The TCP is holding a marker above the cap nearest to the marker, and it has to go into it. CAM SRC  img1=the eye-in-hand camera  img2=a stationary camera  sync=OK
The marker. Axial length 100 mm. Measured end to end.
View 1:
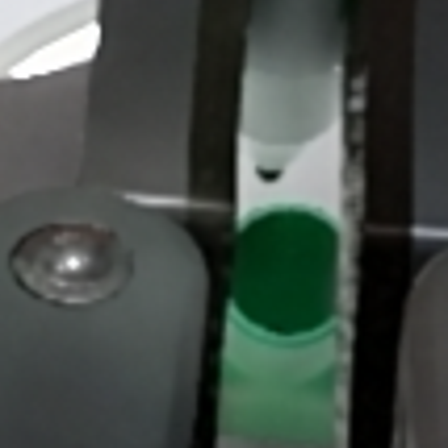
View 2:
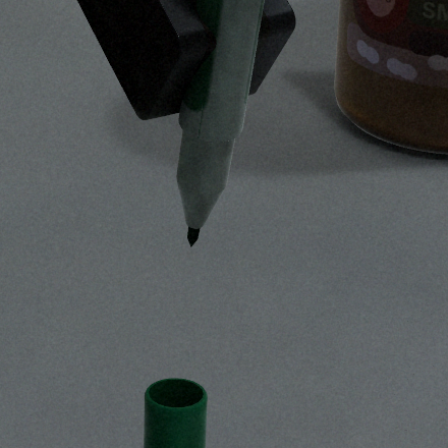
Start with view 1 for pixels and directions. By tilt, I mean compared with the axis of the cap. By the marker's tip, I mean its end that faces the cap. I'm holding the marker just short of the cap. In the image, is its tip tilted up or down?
Down

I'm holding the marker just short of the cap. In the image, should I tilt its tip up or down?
Up

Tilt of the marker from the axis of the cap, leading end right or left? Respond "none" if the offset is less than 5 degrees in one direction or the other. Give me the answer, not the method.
none

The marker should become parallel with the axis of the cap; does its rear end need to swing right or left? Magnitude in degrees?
Left, 1 degree

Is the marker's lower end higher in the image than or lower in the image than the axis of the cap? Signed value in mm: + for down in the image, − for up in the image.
0.1
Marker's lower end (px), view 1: (267, 183)
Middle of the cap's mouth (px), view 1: (288, 271)
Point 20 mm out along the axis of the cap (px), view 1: (299, 209)
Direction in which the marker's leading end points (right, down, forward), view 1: [-0.08, 0.50, 0.86]
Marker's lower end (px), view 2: (191, 247)
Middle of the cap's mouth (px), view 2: (176, 393)
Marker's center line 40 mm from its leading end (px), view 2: (223, 43)
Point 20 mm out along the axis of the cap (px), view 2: (178, 290)
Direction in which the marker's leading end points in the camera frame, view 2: [-0.12, 0.77, 0.63]
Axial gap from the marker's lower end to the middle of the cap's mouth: 27.3 mm
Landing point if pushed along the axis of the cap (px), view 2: (187, 389)
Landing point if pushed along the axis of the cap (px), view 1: (255, 272)
